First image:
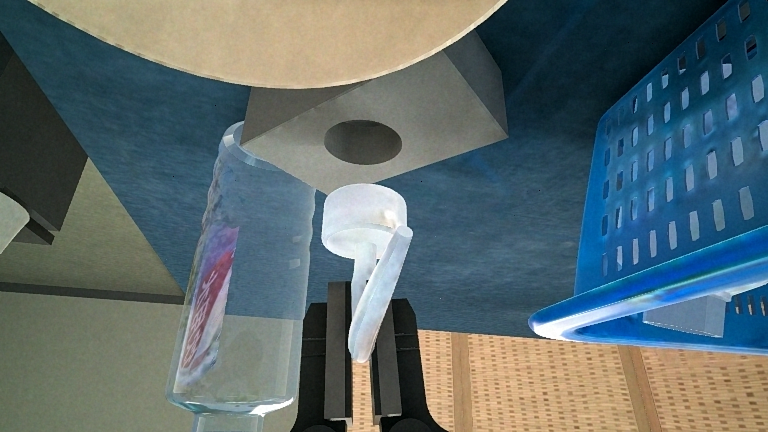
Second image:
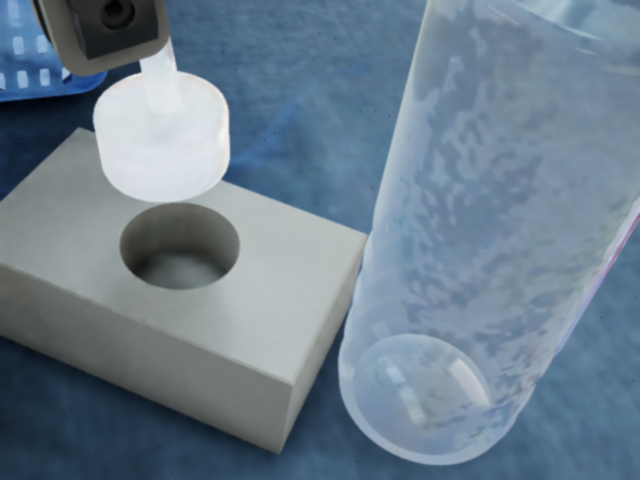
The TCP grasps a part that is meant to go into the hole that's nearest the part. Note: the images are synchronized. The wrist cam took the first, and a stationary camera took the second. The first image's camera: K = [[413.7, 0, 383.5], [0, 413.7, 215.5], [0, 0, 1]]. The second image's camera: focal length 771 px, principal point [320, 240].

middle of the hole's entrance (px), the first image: [362, 144]
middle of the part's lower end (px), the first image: [365, 203]
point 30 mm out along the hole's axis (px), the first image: [358, 209]
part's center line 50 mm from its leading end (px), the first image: [362, 338]
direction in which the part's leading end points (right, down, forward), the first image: [0.00, -0.88, 0.48]
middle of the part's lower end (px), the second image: [167, 162]
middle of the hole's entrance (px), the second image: [180, 244]
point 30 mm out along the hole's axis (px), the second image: [181, 160]
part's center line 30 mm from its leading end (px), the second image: [154, 58]
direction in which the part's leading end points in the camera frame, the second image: [-0.05, 0.68, 0.73]
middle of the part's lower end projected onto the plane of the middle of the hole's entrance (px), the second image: [168, 240]
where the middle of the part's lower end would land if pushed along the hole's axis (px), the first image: [368, 140]

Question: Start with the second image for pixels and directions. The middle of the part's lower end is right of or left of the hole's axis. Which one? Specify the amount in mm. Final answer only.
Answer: left, 3 mm

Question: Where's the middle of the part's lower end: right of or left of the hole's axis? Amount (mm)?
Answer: left, 3 mm

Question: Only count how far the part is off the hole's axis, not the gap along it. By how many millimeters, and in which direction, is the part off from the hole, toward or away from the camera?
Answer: 1 mm away from the camera

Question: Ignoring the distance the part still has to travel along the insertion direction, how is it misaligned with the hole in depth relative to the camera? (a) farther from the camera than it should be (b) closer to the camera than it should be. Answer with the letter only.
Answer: a

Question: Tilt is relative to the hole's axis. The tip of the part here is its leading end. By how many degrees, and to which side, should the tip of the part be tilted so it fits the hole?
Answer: 5° to the left

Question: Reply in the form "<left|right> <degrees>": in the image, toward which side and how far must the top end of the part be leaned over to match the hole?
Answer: right 5

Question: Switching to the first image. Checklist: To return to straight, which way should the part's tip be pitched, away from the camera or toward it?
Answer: The tip should be pitched 4° toward the camera.

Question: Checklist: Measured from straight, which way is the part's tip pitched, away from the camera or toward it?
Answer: The tip is pitched 4° away from the camera.
